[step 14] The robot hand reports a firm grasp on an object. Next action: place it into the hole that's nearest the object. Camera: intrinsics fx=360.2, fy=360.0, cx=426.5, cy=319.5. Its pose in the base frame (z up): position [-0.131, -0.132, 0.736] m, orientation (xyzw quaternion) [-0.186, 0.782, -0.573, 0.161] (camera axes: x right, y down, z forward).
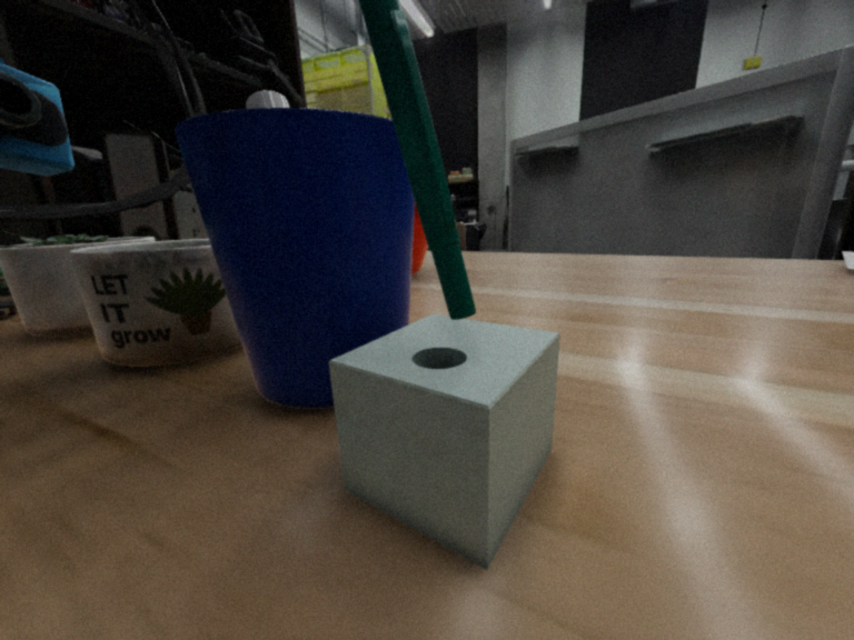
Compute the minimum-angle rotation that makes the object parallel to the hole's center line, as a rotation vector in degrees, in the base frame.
[-2, -16, 0]
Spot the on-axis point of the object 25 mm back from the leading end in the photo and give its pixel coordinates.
(434, 205)
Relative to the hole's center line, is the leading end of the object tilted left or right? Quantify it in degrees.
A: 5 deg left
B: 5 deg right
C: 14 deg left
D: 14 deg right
D
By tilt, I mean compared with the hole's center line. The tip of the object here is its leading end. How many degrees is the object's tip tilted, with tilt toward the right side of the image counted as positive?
14°
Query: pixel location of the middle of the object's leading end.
(463, 317)
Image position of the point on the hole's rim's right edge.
(466, 357)
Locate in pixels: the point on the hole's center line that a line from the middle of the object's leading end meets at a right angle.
(438, 320)
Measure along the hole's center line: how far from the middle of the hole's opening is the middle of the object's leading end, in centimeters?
0.87 cm
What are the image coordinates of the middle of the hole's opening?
(439, 357)
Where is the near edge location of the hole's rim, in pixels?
(438, 369)
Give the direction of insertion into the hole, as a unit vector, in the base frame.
[0.00, 0.00, -1.00]
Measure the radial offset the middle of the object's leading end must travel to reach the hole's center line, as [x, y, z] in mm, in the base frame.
[4.1, 4.5, 0.0]
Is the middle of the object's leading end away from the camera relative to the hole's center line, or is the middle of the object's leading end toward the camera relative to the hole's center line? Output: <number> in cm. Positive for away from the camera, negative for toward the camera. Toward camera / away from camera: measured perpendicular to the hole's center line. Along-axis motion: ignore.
0.23
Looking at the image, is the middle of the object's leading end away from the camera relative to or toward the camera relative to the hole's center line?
Away
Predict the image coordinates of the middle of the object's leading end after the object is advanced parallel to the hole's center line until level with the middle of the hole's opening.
(464, 353)
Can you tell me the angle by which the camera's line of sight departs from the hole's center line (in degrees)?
67
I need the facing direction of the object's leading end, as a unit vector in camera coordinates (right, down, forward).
[0.26, 0.96, 0.12]
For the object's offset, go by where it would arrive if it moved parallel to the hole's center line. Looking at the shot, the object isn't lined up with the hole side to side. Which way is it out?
Right
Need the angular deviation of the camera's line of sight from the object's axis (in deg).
82
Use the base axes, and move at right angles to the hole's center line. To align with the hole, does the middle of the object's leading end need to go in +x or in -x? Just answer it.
+x
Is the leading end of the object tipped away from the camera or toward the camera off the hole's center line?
Toward
